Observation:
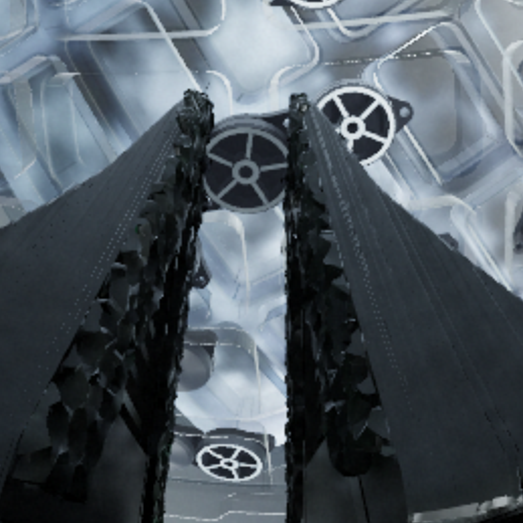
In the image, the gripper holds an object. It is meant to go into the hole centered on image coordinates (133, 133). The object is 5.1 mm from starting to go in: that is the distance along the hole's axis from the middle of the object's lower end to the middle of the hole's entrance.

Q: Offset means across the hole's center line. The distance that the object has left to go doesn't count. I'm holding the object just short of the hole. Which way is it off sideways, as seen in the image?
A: Right.
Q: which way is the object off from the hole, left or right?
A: right
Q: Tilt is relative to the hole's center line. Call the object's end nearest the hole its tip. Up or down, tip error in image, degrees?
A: Up 5°
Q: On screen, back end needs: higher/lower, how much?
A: Higher, 5°
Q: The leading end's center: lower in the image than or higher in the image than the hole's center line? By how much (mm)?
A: 2.4 mm lower
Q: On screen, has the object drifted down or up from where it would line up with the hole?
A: Down
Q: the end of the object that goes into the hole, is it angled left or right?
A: left
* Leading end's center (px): (247, 159)
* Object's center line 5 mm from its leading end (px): (246, 168)
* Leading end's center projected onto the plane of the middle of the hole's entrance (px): (251, 152)
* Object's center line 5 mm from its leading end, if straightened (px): (244, 166)
